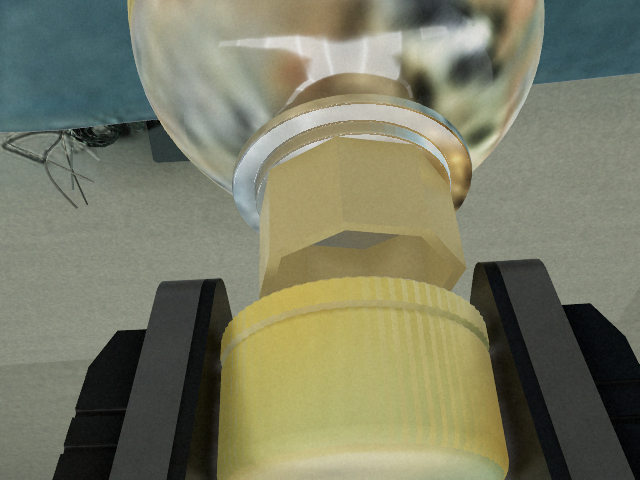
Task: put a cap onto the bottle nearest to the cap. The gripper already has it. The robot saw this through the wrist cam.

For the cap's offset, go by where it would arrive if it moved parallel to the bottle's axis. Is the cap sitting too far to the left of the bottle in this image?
Yes
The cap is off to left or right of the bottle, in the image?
Left
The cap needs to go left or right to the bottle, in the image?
Right
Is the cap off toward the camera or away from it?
away
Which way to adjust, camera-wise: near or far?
Near.
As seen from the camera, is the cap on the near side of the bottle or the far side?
far
